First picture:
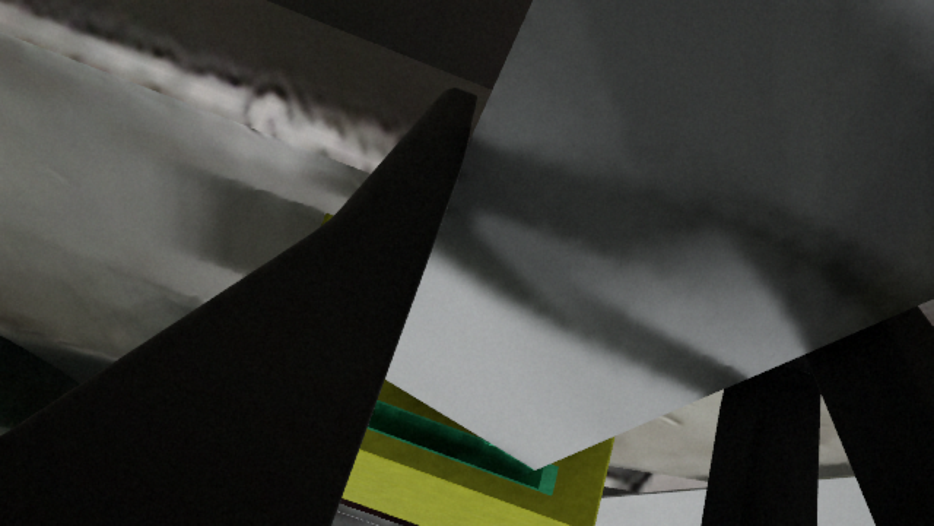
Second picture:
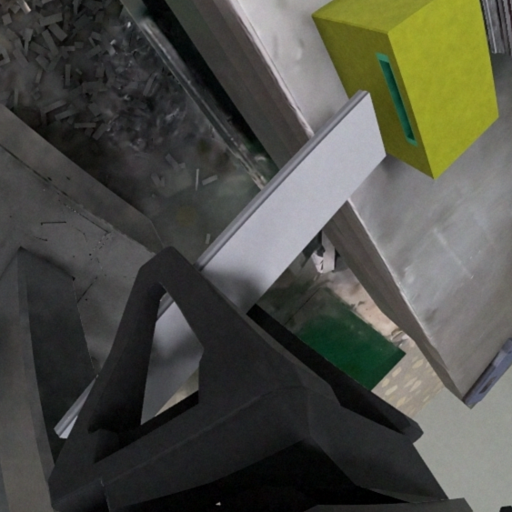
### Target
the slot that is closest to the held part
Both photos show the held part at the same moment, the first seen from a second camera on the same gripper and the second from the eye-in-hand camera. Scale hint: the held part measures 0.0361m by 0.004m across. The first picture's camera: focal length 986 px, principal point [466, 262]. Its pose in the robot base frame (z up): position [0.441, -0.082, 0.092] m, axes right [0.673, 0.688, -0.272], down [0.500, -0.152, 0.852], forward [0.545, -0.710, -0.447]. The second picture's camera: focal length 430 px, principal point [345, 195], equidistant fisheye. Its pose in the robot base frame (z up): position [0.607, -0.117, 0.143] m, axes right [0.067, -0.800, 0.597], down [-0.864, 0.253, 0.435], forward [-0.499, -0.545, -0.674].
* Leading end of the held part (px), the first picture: [456, 409]
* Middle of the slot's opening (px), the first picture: [453, 443]
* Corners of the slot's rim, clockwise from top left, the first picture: [366, 398], [544, 463], [538, 489], [358, 423]
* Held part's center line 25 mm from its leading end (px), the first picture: [483, 384]
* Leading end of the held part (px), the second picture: [374, 124]
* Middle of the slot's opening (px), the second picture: [398, 102]
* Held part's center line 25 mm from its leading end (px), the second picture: [329, 173]
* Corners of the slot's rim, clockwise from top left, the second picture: [378, 59], [388, 62], [415, 141], [406, 136]
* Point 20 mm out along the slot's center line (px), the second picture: [359, 135]
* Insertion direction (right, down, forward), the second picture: [0.73, -0.65, 0.22]
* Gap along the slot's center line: 11.2 mm
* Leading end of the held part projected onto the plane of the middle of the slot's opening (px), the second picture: [395, 106]
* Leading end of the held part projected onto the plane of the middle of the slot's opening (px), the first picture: [442, 424]

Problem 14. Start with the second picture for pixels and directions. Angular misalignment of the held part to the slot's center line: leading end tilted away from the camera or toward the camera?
Away

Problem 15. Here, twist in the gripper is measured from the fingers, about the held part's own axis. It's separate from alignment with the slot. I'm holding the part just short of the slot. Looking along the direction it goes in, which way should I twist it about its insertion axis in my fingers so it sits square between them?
Counterclockwise

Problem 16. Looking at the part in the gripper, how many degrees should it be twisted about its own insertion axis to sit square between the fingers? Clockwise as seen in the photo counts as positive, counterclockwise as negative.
-14°

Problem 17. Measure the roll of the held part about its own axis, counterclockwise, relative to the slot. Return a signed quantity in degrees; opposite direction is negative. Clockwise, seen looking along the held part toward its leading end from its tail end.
-12

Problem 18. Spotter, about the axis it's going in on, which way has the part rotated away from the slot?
Clockwise

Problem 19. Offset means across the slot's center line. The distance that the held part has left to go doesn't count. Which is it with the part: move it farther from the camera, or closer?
Move it closer to the camera, 4.3 mm.

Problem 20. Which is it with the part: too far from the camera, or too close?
Too far from the camera, 4.3 mm.
